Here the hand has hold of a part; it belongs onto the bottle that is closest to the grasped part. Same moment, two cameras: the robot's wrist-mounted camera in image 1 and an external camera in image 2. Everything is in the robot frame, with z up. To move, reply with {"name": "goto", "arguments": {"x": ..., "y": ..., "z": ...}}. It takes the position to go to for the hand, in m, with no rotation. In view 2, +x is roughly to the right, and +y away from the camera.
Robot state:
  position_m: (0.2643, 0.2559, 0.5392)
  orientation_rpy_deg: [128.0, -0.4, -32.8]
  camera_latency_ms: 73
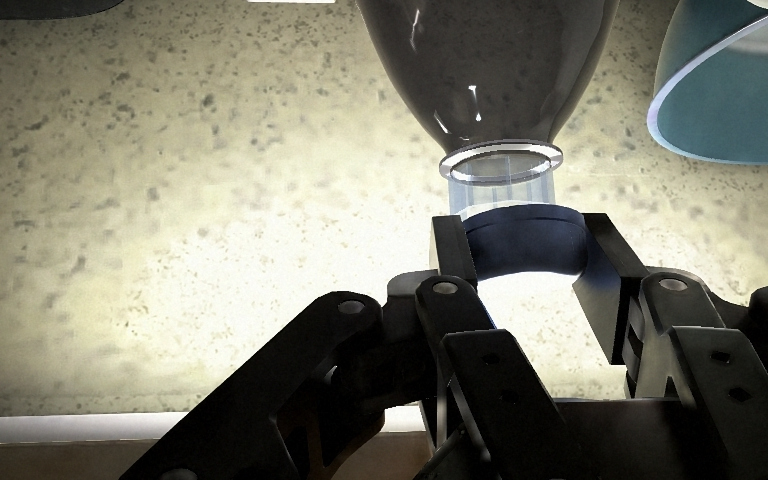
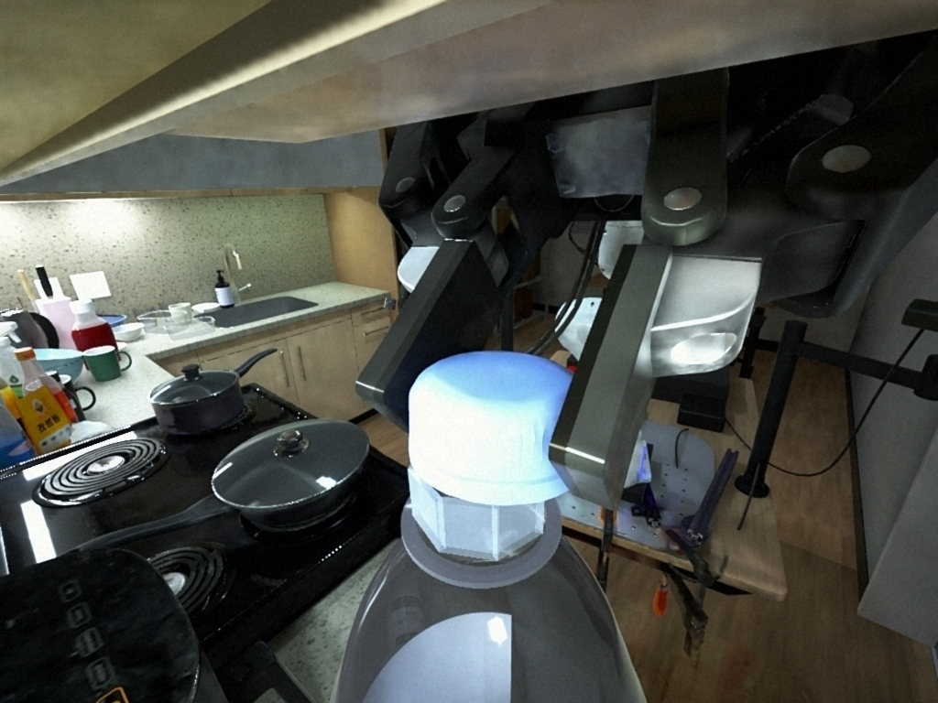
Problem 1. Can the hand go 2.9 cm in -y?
{"name": "goto", "arguments": {"x": 0.2643, "y": 0.2269, "z": 0.5392}}
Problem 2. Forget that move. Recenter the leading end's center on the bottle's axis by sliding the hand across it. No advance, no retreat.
{"name": "goto", "arguments": {"x": 0.2609, "y": 0.2571, "z": 0.5392}}
